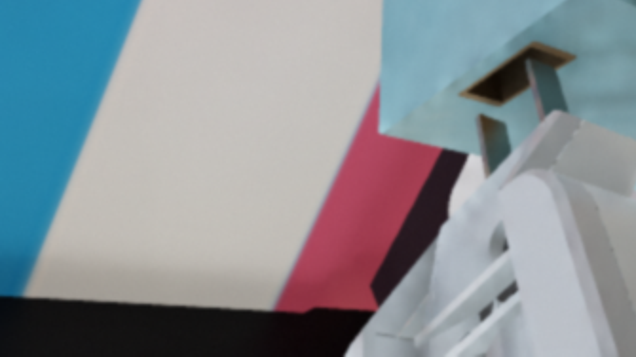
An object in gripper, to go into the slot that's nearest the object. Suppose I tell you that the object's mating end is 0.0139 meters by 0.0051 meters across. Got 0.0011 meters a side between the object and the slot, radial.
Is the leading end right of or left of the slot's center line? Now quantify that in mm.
Left, 0.4 mm

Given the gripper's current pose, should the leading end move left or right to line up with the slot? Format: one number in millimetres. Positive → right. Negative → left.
+0.4

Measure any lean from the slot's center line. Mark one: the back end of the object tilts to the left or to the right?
right

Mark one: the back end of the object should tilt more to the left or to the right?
left

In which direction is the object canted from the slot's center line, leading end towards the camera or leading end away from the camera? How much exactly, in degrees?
Away, 17°

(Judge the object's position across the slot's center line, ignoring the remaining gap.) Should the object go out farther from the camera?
Yes

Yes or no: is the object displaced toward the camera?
Yes

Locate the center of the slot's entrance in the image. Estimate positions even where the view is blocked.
[515, 76]

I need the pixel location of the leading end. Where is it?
[514, 93]

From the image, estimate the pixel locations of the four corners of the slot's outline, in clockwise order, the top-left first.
[465, 92], [530, 46], [568, 59], [502, 102]

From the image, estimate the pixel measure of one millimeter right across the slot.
6.5

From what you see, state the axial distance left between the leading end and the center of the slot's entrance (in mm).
4.1 mm

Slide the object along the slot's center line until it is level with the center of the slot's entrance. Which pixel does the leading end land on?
[512, 69]
